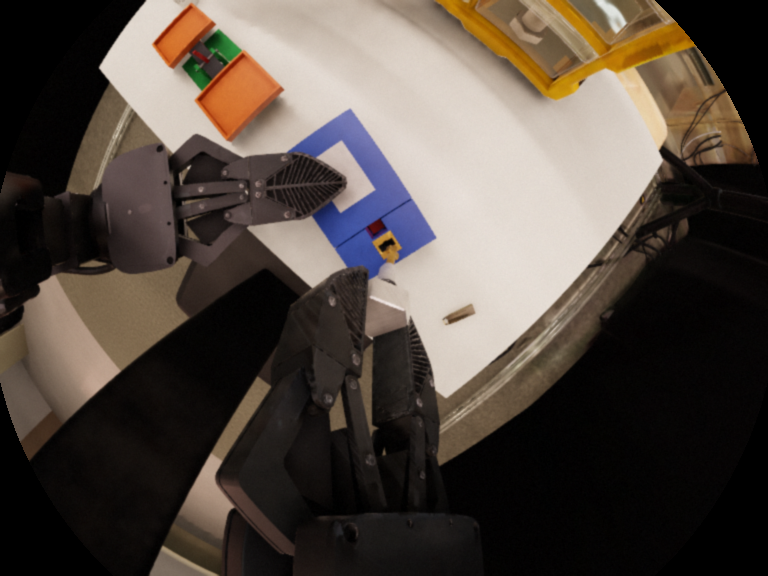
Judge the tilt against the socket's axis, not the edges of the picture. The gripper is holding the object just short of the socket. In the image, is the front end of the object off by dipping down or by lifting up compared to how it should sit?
up

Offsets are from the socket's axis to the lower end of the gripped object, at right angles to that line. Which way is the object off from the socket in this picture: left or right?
right

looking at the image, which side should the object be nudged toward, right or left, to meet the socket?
left

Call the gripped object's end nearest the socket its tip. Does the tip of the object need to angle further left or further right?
Further left

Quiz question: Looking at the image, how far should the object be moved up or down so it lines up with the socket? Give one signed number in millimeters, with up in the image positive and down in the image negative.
-1.5 mm

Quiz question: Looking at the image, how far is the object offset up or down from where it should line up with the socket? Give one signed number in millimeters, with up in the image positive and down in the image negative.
+1.5 mm
